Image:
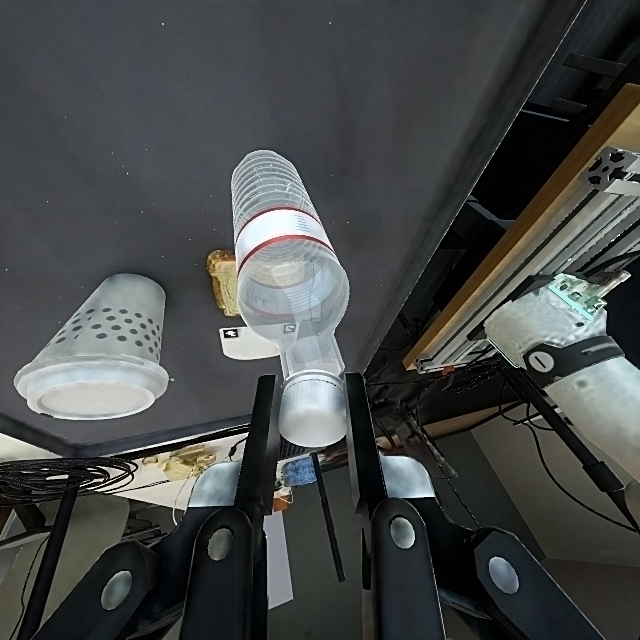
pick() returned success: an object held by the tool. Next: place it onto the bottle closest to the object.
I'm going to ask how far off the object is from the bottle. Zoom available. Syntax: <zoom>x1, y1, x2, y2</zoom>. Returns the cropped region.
<zoom>260, 340, 380, 460</zoom>
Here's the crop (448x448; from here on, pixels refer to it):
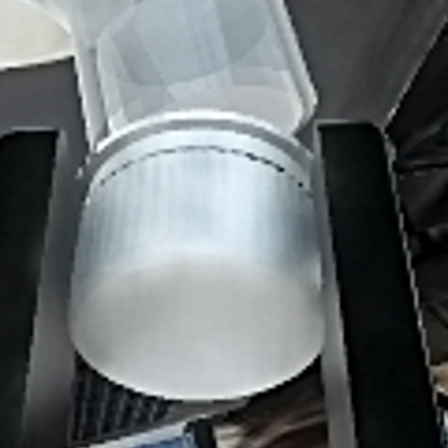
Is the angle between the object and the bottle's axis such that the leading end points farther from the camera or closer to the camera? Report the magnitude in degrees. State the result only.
19 deg farther
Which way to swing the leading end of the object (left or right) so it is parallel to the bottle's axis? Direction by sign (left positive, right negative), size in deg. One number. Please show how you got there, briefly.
Leading end at [201, 195]
10 mm back along its center line: [200, 275]
If it were straight, that would be at [224, 285]
The difference has a component of 20.6 px left
At about 9.9 px/mm, that's 20.6 / 9.9 = 2.1 mm
Its tail end leans asin(2.1 / 10) = 12° that way, so its leading end points right
=> 12
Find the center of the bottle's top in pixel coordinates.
[211, 136]
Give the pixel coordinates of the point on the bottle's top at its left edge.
[116, 163]
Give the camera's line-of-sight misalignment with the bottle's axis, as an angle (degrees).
65
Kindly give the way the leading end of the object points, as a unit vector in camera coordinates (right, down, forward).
[-0.01, -0.57, 0.82]
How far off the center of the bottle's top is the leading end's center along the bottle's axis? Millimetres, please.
6.5 mm
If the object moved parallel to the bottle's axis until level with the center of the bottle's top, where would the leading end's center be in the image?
[187, 141]
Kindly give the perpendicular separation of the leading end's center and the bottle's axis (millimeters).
2.8
